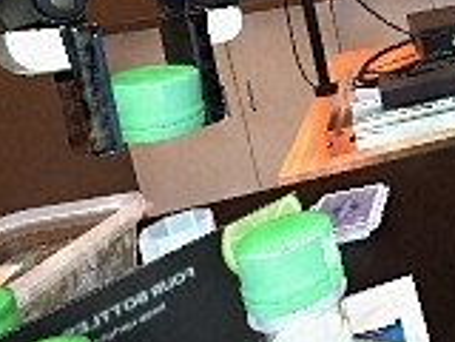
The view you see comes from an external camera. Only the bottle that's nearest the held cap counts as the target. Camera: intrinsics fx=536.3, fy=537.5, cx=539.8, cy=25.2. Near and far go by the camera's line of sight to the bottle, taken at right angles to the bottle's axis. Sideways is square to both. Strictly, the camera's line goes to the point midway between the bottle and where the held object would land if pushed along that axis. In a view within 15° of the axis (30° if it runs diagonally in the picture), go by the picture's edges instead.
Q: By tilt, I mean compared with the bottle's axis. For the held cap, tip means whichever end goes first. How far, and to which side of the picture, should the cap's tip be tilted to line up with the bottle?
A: 6° to the right
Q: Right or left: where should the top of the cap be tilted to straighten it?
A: left
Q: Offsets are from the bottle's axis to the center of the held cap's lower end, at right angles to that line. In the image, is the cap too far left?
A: No
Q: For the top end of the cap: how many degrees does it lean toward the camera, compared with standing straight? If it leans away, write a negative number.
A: +8°
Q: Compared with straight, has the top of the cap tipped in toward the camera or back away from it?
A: It has tipped 8 degrees in toward the camera.
